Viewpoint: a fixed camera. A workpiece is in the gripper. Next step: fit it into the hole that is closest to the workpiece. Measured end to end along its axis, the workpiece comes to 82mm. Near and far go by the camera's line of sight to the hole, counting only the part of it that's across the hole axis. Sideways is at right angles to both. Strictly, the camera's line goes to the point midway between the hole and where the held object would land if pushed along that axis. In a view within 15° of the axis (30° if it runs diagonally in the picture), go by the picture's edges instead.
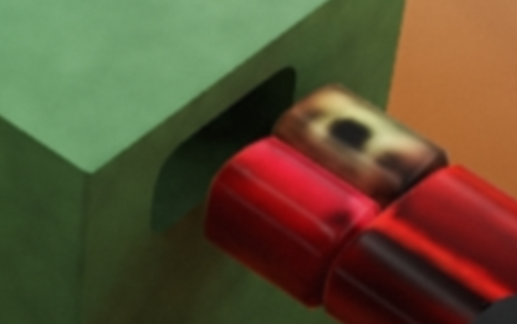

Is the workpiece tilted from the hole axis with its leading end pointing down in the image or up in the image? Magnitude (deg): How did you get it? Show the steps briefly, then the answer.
Leading end at (263, 151)
20 mm back along its center line: (421, 251)
If it were straight, that would be at (422, 250)
The difference has a component of 1.3 px down in the image
At about 10.42 px/mm, that's 1.3 / 10.42 = 0.1 mm
Its rear end leans asin(0.1 / 20) = 0° that way
Final answer: 0°
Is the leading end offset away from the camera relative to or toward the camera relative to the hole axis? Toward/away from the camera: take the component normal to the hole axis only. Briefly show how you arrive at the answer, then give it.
Leading end at (263, 151), hole at (225, 146)
Gap along the axis ≈ 2.2 mm
Pushed straight in, it lands at (246, 140)
Its miss has a component of 14.4 px away from the camera
Scale that way ≈ 4.16 px/mm
Offset = 14.4 / 4.16 = 3.5 mm
Final answer: away
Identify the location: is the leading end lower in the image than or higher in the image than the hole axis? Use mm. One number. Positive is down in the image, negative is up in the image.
-1.6
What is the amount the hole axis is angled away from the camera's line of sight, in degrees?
65°
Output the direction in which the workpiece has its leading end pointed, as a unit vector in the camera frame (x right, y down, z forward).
[-0.81, -0.44, 0.39]
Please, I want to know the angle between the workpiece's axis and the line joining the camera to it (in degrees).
65°
